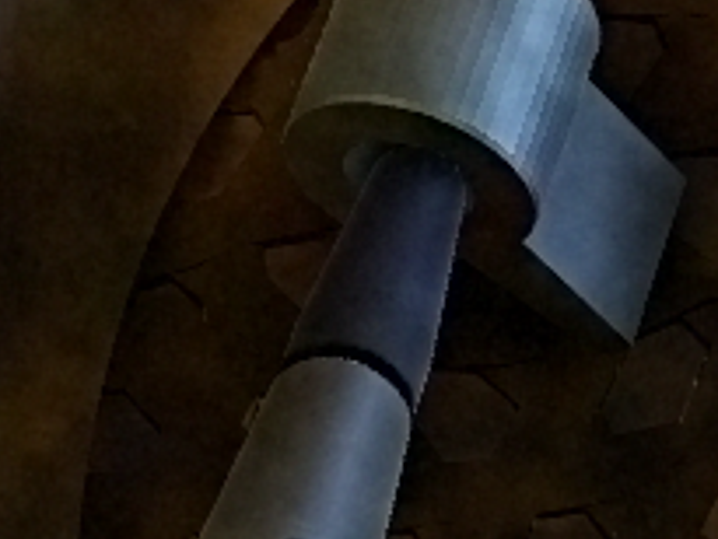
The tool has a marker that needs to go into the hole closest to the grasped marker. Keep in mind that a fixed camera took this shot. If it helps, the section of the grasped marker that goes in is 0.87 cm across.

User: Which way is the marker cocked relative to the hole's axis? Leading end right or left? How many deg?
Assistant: 1 degree left
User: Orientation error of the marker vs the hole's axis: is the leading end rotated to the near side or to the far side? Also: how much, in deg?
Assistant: 21 degrees to the far side
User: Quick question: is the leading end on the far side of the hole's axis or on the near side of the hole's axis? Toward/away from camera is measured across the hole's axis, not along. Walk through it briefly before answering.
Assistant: Leading end at [419, 183], hole at [408, 183]
Gap along the axis ≈ 1.1 mm
Pushed straight in, it lands at [423, 170]
Its miss has a component of 16.9 px to the near side
Scale that way ≈ 7.13 px/mm
Offset = 16.9 / 7.13 = 2.4 mm
Final answer: near side
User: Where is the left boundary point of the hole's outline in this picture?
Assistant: [343, 159]
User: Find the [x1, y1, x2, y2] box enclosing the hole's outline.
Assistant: [342, 141, 474, 223]
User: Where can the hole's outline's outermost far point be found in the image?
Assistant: [396, 216]
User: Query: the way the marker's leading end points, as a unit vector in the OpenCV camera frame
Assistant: [0.22, -0.68, 0.70]
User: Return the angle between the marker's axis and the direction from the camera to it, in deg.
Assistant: 39
